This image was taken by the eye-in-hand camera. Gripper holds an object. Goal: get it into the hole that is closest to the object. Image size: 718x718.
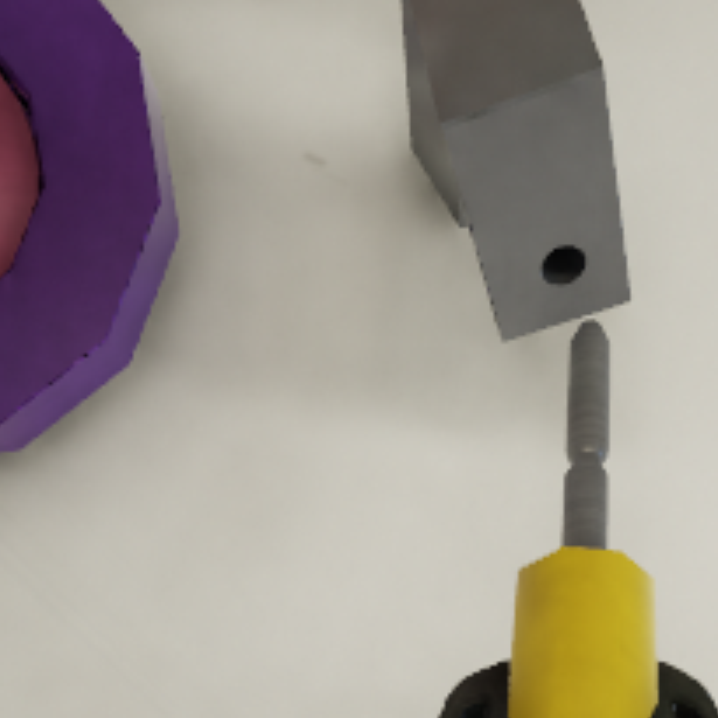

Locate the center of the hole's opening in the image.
(563,265)
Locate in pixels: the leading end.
(590,327)
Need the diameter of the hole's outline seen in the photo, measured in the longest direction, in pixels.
48 px
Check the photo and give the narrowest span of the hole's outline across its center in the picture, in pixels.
37 px
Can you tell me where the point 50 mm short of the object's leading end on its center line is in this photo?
(582,605)
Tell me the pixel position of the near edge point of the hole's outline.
(558,247)
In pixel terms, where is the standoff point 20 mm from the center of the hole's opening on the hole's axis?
(591,363)
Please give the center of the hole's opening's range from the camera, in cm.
16.9 cm
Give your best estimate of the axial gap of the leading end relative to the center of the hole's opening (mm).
11.5 mm
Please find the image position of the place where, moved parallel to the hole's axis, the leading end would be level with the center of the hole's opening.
(574,273)
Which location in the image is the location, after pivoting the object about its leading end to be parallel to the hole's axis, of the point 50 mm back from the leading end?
(674,611)
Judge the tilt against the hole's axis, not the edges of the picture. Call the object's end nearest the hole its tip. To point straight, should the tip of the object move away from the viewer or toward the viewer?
toward
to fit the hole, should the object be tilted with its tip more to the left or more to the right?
left
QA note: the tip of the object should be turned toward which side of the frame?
Left
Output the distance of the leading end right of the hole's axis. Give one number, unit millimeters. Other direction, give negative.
+1.2
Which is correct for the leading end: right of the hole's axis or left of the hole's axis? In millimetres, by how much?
Right, 1.2 mm
